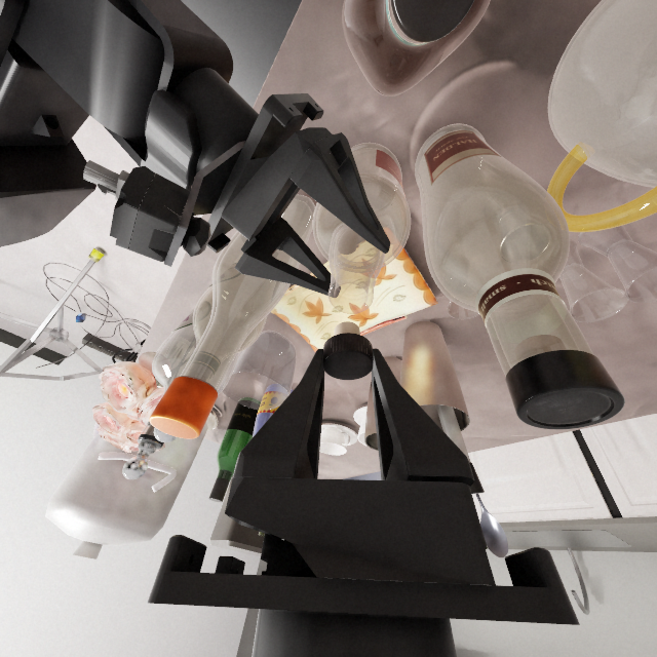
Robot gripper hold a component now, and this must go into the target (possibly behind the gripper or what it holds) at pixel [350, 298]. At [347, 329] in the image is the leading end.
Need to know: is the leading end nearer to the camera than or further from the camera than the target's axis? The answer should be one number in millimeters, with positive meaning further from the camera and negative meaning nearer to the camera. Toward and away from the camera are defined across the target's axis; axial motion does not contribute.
+2.8
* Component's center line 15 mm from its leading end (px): [347, 348]
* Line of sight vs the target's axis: 39.9 degrees
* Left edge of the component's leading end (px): [334, 328]
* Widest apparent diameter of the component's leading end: 25 px
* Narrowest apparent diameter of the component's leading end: 17 px
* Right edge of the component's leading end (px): [359, 330]
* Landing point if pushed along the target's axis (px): [351, 301]
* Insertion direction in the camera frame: [0.15, -0.71, 0.68]
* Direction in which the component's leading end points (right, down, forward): [0.03, -0.73, 0.68]
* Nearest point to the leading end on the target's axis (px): [346, 326]
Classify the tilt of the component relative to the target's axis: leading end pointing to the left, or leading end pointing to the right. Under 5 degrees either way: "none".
Left
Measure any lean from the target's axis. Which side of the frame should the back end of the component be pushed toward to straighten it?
Left
